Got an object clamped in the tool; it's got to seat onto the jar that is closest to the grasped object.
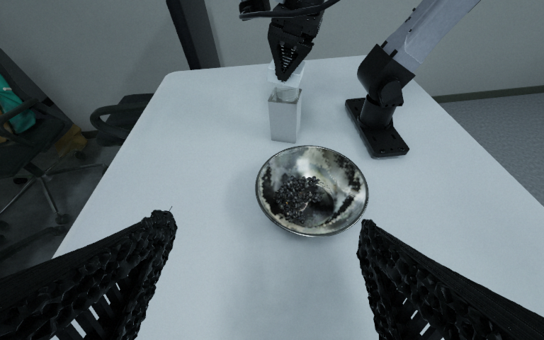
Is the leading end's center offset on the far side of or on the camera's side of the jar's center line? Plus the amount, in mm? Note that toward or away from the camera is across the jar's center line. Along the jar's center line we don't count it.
Can't tell exactly from this view: somewhere between 2.0 mm to the camera's side and 14.0 mm to the far side. I'd look again from closer, or from another side.
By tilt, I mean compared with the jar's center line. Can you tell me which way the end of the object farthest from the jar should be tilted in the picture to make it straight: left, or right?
Left
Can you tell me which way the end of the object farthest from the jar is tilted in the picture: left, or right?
Right
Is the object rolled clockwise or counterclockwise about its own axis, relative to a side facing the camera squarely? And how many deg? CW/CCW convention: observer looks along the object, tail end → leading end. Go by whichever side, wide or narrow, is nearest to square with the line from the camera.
Clockwise, 9 deg
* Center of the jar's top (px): (285, 85)
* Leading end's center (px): (285, 77)
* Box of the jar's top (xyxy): [271, 78, 298, 92]
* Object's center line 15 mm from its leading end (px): (286, 69)
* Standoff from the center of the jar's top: 13.5 mm
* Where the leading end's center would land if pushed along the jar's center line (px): (285, 84)
